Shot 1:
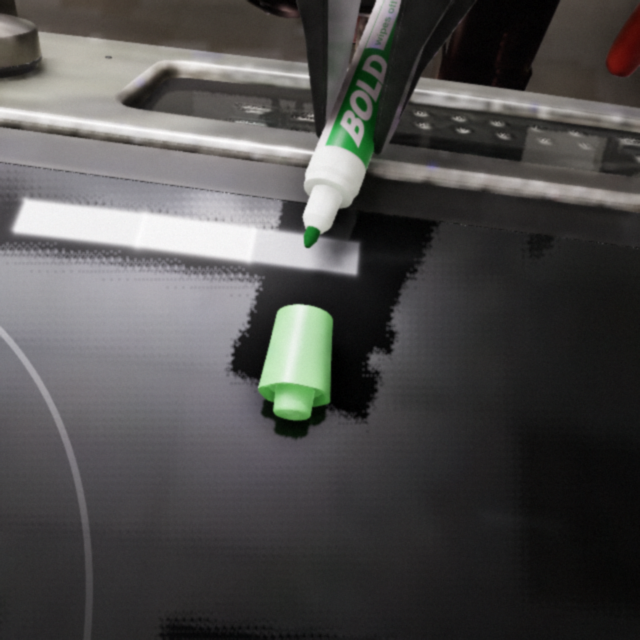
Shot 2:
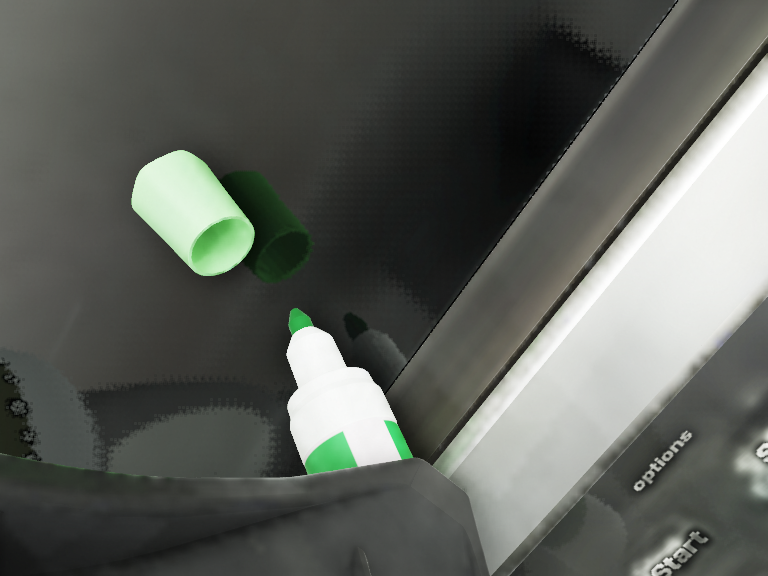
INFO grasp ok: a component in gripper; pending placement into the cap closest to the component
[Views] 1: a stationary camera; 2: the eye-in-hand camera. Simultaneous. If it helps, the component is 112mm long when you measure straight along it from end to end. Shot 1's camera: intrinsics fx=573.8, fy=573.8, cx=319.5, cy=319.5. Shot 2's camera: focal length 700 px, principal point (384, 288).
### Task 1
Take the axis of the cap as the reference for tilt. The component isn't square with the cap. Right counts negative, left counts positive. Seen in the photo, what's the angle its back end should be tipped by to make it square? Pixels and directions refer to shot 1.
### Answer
12°
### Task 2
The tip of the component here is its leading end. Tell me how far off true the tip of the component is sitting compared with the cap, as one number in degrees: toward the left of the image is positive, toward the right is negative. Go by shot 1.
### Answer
12°
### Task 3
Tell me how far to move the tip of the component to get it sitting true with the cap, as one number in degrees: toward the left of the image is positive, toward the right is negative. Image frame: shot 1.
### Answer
-12°
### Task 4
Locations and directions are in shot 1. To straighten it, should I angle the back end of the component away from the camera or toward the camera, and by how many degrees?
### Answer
Away from the camera, 9 degrees
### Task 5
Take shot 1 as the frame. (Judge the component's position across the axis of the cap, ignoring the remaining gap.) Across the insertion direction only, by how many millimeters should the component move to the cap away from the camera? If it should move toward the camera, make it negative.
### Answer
-1.2 mm
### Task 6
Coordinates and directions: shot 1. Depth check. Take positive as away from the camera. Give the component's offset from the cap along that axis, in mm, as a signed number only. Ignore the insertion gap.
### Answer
+1.2
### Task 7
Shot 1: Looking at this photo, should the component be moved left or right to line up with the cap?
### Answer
It should be moved right.
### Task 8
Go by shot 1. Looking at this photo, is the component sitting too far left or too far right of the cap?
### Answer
It's sitting too far left.
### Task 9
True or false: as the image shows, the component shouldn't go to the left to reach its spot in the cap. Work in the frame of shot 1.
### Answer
True
